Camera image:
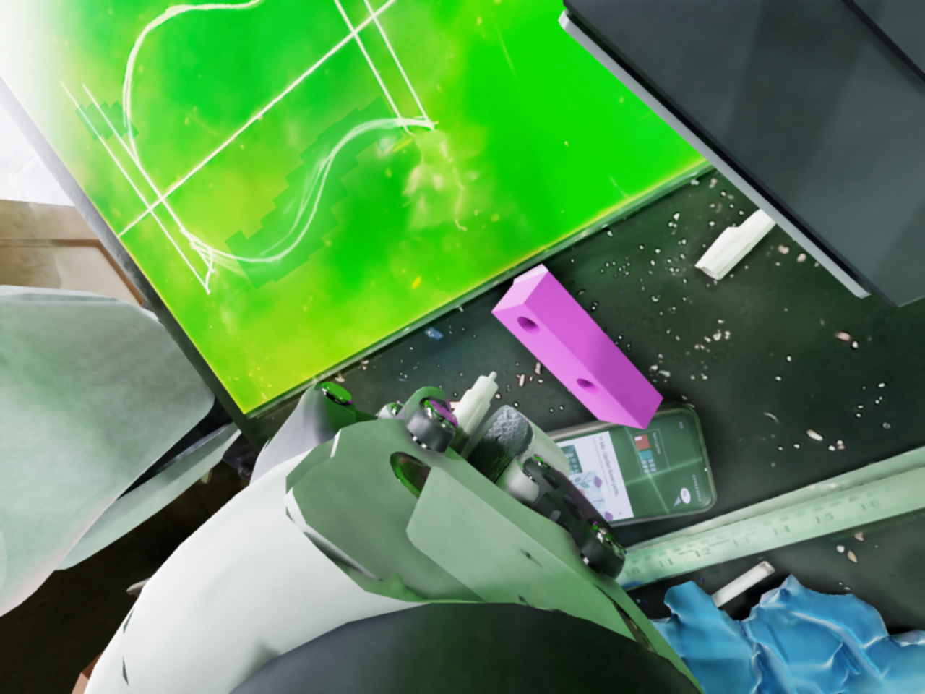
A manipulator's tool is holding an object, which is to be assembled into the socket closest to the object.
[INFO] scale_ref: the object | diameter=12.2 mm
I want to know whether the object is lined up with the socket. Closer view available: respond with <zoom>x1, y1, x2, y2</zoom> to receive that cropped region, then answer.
<zoom>420, 260, 620, 460</zoom>
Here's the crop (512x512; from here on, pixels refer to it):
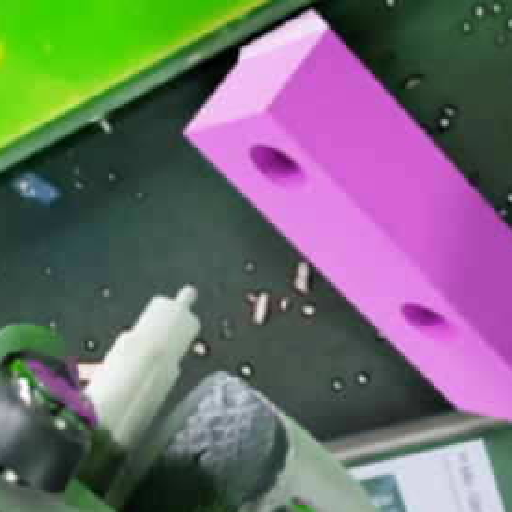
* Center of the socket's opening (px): (279, 168)
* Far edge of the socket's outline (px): (270, 180)
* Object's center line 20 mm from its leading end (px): (135, 377)
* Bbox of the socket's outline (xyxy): [249, 144, 309, 192]
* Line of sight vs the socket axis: 65 degrees
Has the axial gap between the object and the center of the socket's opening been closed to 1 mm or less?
No
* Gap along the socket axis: 28 mm
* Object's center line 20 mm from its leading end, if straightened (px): (127, 375)
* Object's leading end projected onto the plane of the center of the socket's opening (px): (277, 173)
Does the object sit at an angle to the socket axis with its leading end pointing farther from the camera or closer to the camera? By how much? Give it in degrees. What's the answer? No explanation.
8 degrees farther
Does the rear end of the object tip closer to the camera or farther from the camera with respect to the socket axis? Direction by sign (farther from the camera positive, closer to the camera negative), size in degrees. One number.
-8
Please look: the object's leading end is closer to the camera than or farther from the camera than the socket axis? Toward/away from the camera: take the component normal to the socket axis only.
Farther
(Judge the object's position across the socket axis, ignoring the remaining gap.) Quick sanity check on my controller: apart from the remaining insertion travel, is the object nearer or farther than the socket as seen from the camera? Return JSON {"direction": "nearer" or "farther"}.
{"direction": "farther"}
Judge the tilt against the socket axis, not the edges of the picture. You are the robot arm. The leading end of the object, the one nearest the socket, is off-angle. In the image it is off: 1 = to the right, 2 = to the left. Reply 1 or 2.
2
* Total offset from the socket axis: 2 mm
